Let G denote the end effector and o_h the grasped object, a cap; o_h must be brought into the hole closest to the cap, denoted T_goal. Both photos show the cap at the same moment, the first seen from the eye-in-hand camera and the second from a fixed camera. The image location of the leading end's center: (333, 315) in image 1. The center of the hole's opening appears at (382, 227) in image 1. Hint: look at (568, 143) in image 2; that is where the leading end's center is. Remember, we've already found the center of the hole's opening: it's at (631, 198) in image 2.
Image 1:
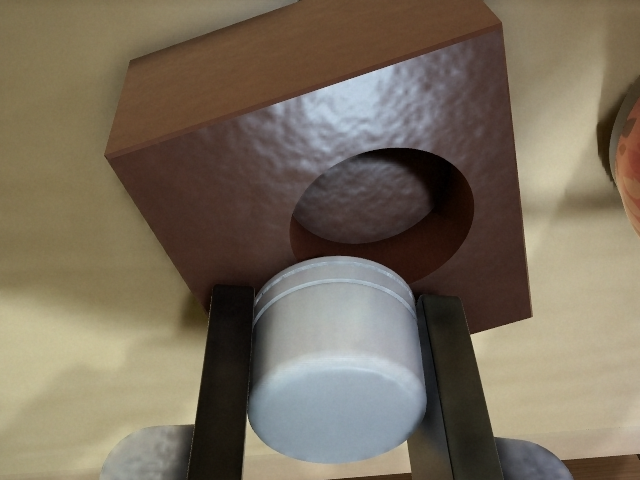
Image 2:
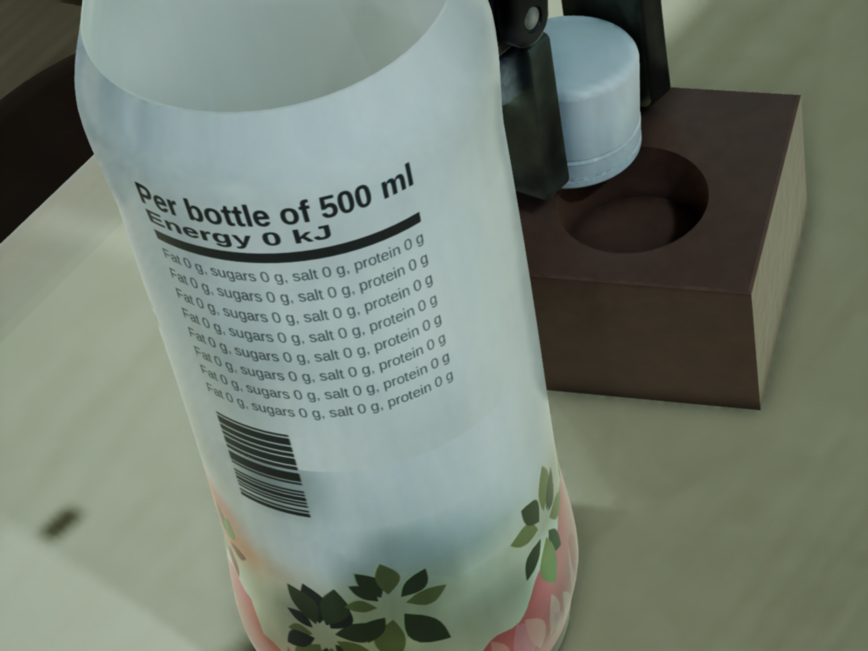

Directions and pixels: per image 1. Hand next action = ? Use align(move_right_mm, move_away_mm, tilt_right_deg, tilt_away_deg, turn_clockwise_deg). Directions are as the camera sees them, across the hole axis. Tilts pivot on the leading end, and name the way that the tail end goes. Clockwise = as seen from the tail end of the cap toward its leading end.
align(12.4, -17.7, 4, 2, 0)
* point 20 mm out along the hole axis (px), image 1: (408, 310)
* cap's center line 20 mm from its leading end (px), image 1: (339, 402)
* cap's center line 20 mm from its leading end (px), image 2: (564, 67)
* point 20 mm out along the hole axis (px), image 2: (623, 126)
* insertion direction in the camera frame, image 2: [0.14, 0.70, 0.70]
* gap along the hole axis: 1.5 mm
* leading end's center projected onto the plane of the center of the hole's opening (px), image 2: (569, 149)
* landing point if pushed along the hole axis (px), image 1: (332, 310)
